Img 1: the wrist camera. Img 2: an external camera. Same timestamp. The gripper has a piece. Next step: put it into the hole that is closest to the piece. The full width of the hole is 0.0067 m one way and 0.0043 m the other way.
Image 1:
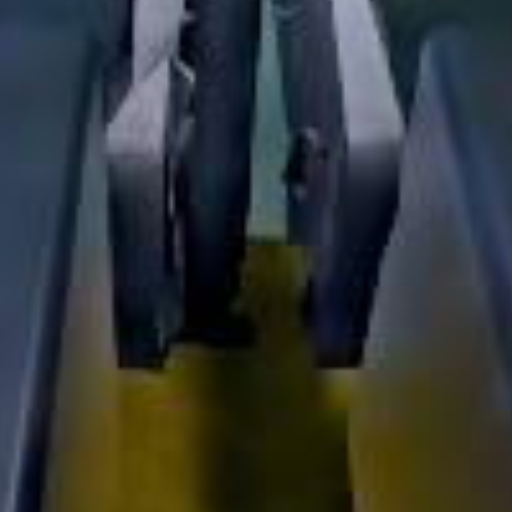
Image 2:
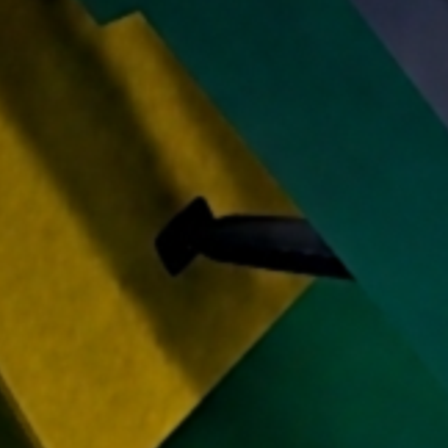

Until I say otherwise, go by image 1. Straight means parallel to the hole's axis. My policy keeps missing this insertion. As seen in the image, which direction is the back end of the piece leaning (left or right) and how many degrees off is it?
Left, 5 degrees
